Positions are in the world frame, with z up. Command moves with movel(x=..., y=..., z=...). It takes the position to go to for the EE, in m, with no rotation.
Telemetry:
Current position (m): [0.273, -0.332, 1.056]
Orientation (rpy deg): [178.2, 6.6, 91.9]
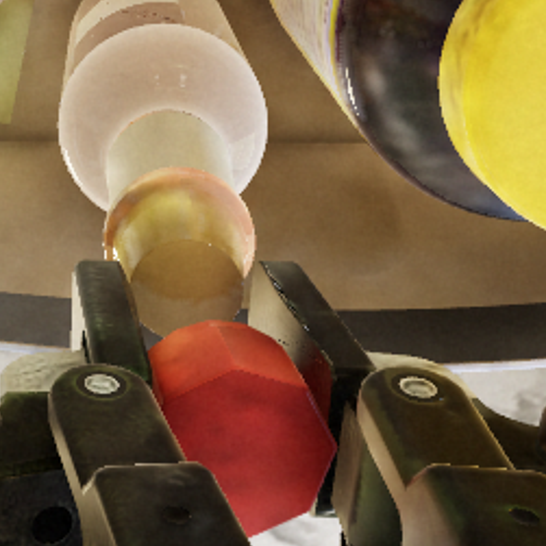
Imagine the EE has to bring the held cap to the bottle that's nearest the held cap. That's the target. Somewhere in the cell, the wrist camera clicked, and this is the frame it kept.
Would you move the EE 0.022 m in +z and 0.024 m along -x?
movel(x=0.249, y=-0.332, z=1.078)
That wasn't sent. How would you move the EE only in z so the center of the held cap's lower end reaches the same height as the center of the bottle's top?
movel(x=0.273, y=-0.332, z=1.031)
